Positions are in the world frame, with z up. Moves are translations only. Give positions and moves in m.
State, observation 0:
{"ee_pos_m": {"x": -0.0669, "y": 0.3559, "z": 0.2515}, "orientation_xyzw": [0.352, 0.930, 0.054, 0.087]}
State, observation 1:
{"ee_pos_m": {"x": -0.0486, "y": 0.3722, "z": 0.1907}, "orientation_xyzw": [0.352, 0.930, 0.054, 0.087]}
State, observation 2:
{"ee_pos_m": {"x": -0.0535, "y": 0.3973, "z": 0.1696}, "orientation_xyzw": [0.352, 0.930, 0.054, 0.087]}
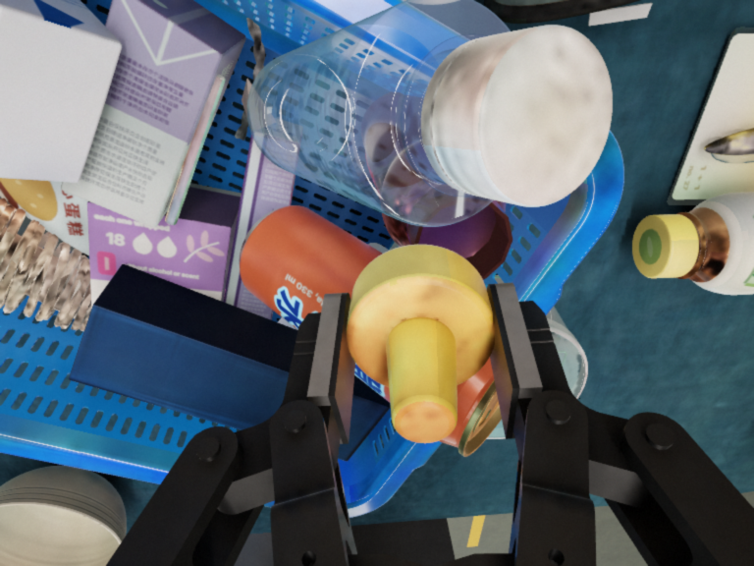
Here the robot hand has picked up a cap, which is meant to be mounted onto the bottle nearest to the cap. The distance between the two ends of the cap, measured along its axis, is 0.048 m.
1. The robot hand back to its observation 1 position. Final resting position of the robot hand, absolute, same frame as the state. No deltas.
{"x": -0.0486, "y": 0.3722, "z": 0.1907}

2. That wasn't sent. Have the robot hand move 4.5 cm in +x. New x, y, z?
{"x": -0.0085, "y": 0.3973, "z": 0.1696}
